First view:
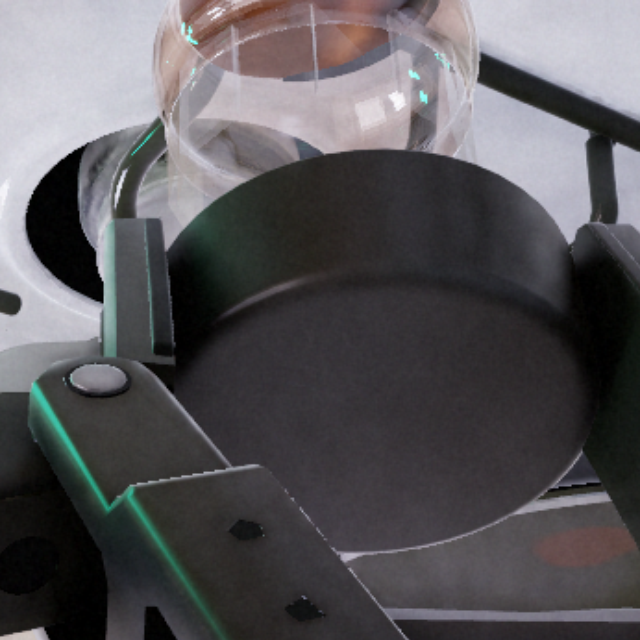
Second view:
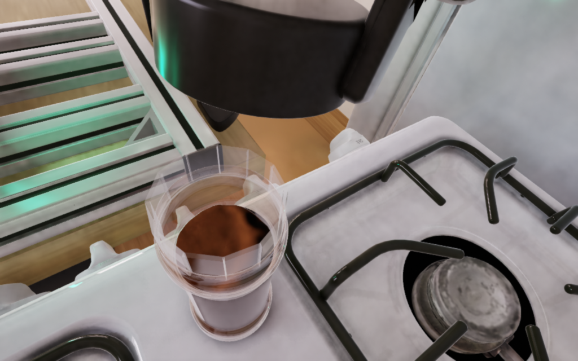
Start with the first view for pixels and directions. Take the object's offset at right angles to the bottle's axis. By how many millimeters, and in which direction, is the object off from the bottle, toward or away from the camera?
20 mm toward the camera
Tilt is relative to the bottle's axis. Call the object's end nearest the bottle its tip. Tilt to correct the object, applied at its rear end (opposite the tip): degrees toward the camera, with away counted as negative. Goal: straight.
-11°
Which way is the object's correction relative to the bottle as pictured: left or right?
Left
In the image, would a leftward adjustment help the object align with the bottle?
Yes
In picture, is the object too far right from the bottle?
Yes
